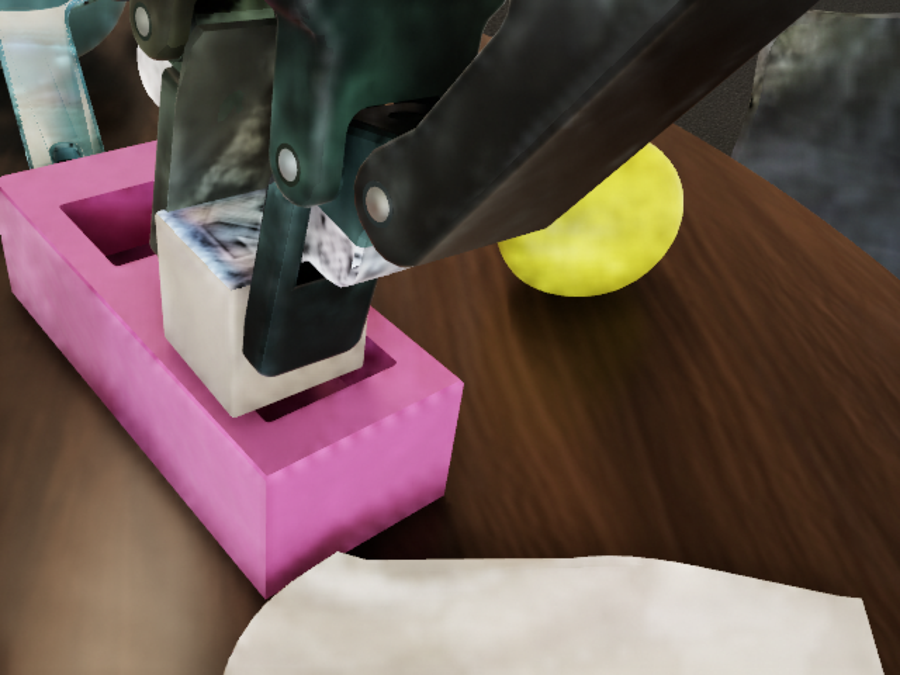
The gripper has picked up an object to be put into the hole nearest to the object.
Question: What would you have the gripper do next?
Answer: Roll the object 2 degrees anticlockwise, as seen from its tail end. Move the object 5.5 mm to the right and 1.6 mm away from the viewer. Then push it straight in.

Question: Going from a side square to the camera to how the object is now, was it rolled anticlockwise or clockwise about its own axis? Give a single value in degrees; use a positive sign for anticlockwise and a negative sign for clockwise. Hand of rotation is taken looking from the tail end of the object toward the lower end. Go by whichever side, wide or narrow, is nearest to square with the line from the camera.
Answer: +32

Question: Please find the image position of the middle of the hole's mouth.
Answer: (293, 351)

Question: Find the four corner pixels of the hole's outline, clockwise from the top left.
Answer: (185, 338), (314, 290), (400, 363), (267, 423)

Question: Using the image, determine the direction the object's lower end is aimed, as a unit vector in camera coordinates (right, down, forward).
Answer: [-0.14, 0.78, 0.61]

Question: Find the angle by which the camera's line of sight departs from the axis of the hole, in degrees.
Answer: 51

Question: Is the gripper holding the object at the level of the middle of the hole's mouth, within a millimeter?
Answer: yes

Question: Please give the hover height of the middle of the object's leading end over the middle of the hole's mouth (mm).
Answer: 0.8

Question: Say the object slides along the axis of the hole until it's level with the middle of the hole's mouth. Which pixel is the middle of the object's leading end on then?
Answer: (264, 355)

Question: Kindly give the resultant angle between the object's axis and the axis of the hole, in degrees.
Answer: 1
